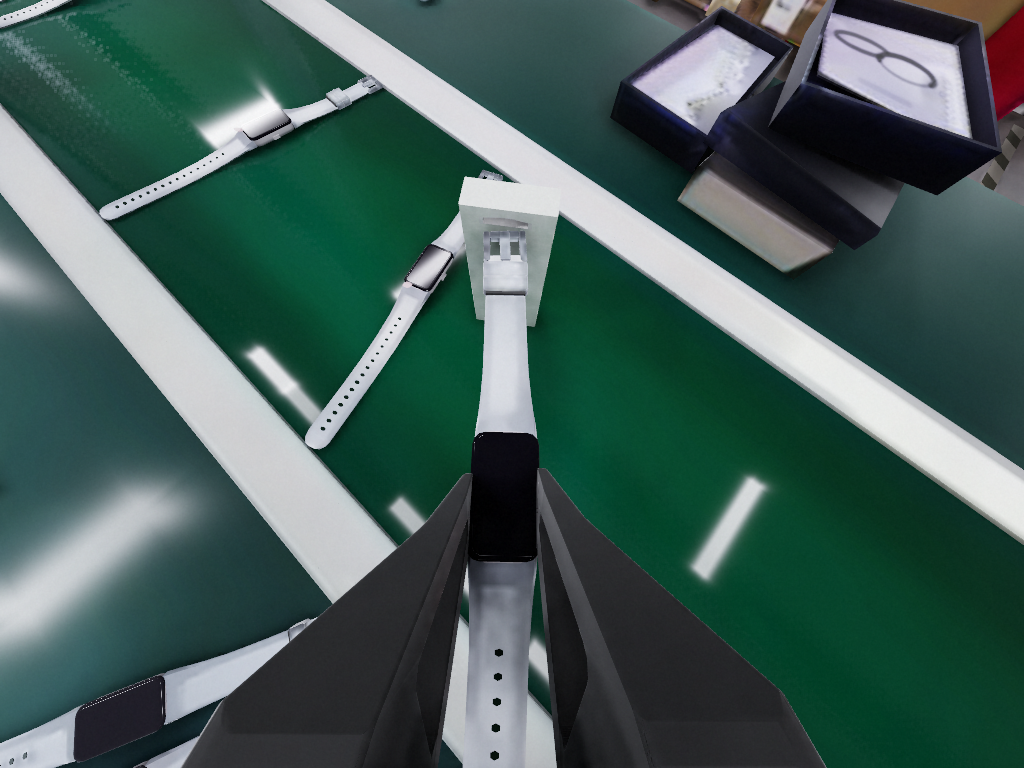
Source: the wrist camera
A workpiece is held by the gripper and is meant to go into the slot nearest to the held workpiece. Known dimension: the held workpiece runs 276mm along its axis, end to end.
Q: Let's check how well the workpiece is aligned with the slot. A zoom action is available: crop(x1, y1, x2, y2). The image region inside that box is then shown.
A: crop(420, 190, 630, 400)
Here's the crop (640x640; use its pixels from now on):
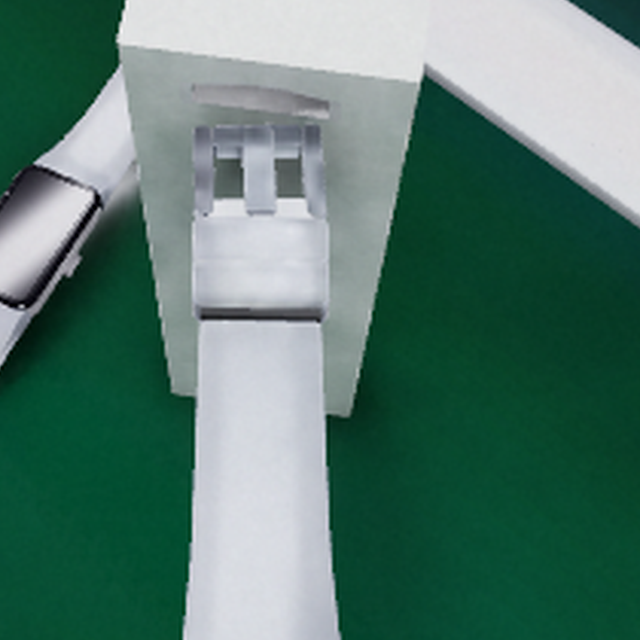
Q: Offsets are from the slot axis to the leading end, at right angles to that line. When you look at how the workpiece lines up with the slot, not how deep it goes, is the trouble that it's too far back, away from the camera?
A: Yes
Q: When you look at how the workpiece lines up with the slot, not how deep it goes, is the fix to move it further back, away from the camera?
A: No
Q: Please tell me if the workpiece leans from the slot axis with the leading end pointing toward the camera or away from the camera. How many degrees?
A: Away, 2°
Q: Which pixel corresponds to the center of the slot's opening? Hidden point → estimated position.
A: [260, 98]
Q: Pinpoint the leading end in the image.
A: [258, 125]
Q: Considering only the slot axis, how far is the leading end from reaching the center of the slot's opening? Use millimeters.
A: 1.9 mm
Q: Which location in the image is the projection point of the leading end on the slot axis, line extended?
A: [258, 108]
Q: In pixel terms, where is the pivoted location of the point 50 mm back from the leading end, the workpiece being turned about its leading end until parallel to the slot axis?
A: [211, 401]
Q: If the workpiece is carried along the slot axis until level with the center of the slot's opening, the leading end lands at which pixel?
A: [260, 116]
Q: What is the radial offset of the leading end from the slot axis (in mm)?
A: 3.6 mm
